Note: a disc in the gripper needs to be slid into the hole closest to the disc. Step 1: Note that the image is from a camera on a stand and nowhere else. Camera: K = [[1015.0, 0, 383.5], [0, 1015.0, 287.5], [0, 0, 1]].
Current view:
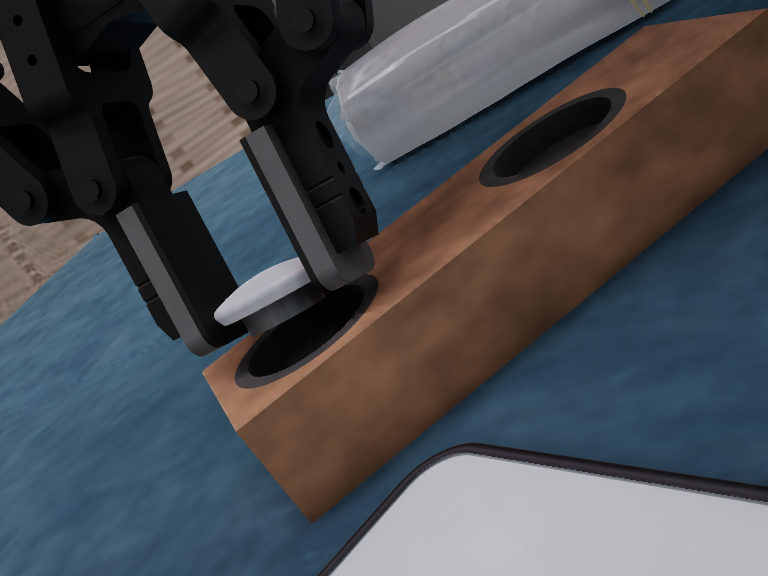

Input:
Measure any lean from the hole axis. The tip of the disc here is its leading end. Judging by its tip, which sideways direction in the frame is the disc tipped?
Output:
Left
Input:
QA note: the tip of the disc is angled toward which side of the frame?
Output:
Left
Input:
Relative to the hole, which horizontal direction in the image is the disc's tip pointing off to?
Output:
Left
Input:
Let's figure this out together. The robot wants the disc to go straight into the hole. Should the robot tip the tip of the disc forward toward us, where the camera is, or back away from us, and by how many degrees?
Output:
Back away from us, 13.1 degrees.
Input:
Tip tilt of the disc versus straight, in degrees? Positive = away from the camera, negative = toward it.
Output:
-13.1°
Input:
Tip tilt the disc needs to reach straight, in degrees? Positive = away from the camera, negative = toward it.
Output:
+13.1°
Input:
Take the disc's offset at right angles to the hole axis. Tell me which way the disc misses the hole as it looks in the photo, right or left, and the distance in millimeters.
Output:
Left, 1 millimeter
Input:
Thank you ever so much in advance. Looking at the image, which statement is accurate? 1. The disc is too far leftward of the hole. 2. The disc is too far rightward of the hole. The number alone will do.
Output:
1
